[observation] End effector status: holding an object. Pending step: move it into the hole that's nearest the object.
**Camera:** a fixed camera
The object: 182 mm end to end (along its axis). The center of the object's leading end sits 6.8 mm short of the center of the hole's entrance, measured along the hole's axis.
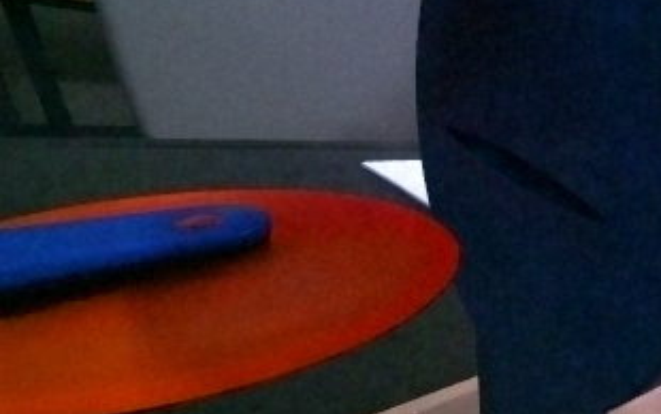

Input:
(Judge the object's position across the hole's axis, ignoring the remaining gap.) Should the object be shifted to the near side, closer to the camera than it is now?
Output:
Yes

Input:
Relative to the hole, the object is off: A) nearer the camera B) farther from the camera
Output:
B

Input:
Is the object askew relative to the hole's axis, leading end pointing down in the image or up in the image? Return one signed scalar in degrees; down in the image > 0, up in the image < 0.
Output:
-3.0

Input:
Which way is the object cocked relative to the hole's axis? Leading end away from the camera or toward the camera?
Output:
Toward

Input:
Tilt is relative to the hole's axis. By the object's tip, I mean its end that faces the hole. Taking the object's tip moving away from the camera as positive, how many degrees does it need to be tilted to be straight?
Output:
1.8°

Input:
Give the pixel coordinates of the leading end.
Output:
(445, 229)

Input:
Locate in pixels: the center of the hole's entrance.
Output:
(511, 166)

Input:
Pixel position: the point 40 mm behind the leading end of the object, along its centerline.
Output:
(100, 283)

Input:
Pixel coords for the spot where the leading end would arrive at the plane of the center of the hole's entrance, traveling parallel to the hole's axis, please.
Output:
(483, 225)

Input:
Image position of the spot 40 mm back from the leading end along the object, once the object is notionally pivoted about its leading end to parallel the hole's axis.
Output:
(92, 267)

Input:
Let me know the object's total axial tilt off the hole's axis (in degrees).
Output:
3.5 degrees
